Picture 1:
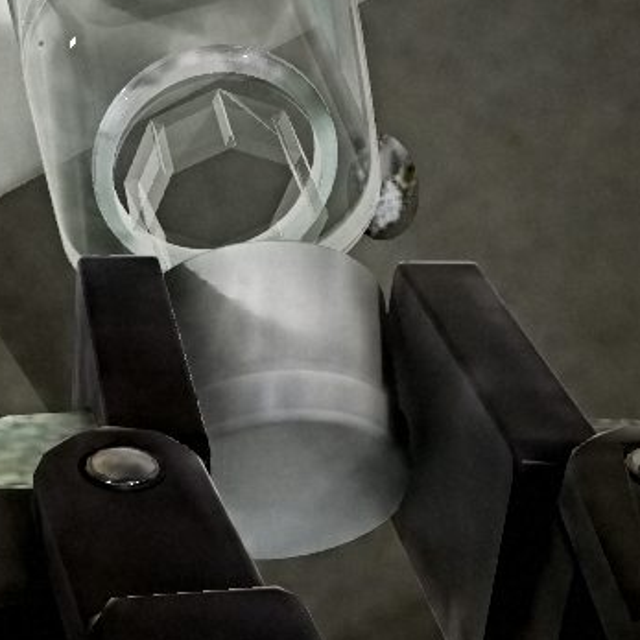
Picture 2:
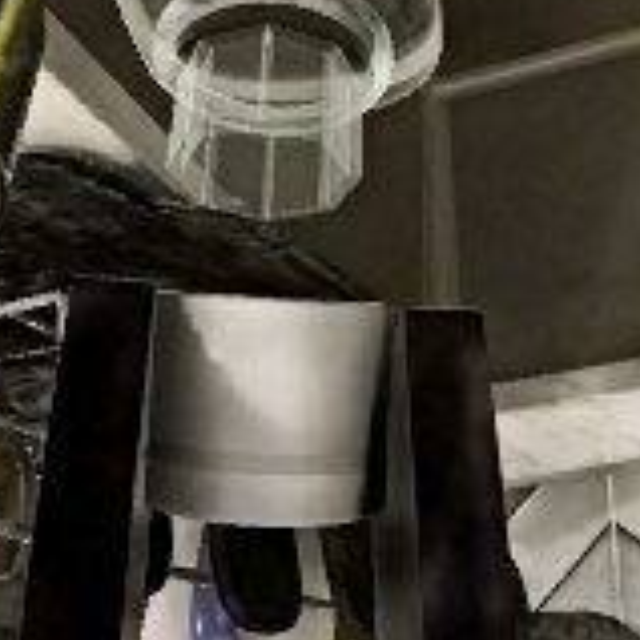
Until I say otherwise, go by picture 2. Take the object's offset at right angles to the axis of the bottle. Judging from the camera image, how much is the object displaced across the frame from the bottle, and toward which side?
1.2 mm toward the right
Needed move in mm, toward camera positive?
4.6 mm
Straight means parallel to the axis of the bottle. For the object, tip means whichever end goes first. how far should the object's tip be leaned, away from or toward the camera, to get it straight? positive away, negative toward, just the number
+23.9°
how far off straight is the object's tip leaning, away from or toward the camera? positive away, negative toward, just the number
-23.9°
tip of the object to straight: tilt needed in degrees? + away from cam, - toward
+23.9°
